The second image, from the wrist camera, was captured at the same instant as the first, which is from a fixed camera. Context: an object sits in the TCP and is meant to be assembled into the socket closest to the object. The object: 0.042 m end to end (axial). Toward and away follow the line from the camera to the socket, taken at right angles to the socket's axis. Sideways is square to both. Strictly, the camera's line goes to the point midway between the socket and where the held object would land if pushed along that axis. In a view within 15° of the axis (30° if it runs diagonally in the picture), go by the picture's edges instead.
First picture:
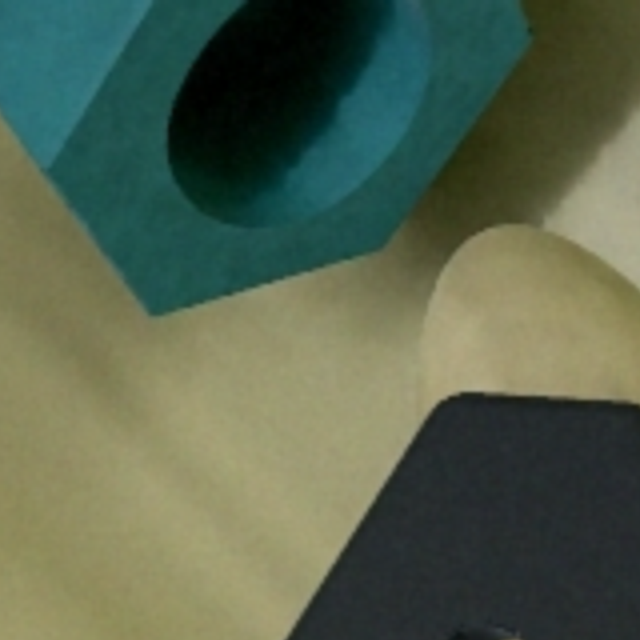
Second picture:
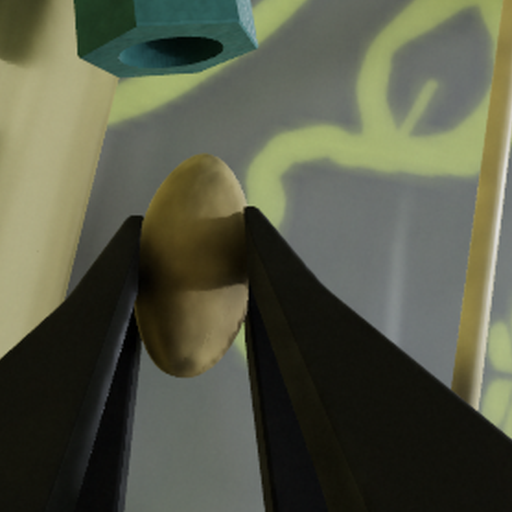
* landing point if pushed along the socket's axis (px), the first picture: (315,24)
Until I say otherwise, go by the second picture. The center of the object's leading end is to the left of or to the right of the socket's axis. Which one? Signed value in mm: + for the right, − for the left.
4.8
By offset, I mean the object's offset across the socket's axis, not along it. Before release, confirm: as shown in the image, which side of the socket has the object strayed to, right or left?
Right
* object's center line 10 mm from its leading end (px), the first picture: (540,372)
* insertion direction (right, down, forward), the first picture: [-0.50, -0.73, 0.48]
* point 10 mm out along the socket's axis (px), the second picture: (177,96)
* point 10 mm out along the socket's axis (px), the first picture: (370,190)
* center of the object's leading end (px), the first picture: (487,232)
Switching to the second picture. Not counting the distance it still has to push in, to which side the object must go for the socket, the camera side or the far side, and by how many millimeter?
To the camera side, 4.9 mm.
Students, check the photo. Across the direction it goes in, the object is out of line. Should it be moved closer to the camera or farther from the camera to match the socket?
Closer
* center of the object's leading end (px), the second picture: (207,156)
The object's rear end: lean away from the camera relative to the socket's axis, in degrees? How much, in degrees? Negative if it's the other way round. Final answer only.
-20.3
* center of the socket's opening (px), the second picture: (172,53)
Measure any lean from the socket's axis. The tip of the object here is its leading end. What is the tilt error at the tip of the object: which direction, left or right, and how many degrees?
Right, 13.3°
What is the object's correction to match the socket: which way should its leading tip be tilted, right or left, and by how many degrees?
Left, 13.3 degrees
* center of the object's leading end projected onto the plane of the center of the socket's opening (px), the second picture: (193,57)
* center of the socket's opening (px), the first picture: (300,103)
